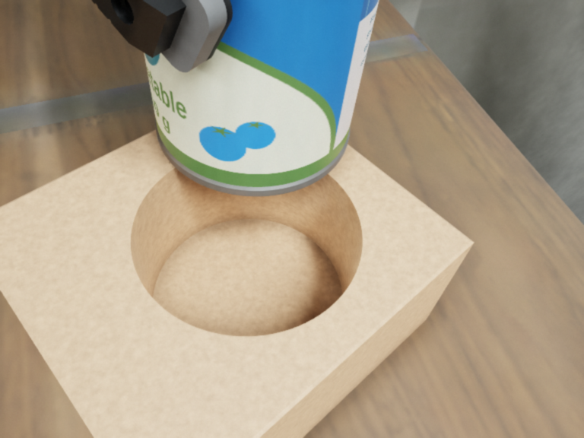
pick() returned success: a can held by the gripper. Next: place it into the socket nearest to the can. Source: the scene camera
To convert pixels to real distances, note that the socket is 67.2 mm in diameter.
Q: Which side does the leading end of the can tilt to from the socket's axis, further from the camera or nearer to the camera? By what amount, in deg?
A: 0 degrees
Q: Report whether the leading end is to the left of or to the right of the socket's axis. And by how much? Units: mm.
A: right, 2 mm
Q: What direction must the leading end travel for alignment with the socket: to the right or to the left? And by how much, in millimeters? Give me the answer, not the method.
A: left, 2 mm
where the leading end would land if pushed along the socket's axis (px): [254, 125]
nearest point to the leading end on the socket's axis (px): [248, 227]
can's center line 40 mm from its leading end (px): [257, 17]
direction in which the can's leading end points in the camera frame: [-0.08, 0.60, 0.80]
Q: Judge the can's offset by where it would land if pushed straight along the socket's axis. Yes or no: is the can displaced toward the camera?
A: No
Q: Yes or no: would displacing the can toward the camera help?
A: Yes
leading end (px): [254, 123]
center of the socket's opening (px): [248, 228]
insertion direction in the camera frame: [-0.06, 0.60, 0.80]
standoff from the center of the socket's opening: 1 mm
